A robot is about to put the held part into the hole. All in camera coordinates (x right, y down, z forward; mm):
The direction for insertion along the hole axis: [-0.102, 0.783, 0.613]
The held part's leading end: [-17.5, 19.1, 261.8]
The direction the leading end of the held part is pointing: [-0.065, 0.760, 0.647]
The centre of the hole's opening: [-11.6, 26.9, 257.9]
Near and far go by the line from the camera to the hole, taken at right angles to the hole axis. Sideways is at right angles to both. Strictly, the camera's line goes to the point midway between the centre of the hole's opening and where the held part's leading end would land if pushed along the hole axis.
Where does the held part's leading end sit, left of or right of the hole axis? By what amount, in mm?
Left, 6.3 mm

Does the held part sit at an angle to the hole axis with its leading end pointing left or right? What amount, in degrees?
Right, 2°

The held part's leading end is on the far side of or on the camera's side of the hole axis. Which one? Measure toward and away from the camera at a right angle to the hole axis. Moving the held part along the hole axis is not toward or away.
Far side

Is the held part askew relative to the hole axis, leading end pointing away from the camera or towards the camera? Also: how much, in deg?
Away, 2°
